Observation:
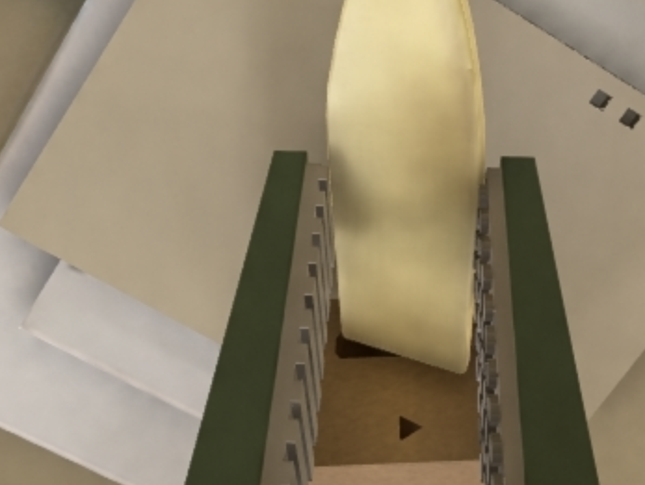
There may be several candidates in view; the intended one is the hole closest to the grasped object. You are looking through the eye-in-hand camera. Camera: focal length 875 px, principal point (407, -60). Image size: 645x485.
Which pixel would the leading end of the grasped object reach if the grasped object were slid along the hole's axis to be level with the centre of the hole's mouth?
(404, 351)
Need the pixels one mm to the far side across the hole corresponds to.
5.2
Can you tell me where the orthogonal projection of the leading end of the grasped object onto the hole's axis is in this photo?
(404, 340)
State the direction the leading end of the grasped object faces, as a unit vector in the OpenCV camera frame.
[0.00, 0.83, 0.56]
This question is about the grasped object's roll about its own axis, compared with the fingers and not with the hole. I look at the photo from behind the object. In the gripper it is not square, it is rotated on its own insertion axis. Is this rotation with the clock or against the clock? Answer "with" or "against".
with
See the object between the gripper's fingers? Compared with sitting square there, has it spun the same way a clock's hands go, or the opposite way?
It has spun the same way as a clock's hands, by 16.2°.
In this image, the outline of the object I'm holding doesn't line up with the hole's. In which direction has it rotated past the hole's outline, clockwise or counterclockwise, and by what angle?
Clockwise, 19.5°.
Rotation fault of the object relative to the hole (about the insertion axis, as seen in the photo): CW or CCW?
CW
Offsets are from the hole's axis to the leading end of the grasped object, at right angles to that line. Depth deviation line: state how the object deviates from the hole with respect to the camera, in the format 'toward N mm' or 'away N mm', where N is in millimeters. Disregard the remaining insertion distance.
toward 1.6 mm
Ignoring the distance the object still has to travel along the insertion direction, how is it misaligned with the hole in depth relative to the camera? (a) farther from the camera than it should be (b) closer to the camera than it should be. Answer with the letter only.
b
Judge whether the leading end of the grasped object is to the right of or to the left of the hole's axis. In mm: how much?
0.0 mm
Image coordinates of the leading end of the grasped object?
(404, 349)
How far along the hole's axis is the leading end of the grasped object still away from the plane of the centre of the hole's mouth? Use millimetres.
0.6 mm
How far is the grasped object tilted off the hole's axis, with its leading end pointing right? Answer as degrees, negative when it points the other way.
-1.0
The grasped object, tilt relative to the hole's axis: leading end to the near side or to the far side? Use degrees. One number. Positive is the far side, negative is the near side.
3.5
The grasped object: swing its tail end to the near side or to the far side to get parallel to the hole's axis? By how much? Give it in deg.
Far side, 3.5°
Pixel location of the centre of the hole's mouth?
(404, 343)
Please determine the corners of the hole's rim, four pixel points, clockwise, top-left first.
(336, 332), (471, 327), (474, 353), (334, 358)
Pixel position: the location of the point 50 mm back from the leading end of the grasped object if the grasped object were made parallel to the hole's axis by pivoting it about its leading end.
(398, 133)
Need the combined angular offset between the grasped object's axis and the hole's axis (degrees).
3.6°
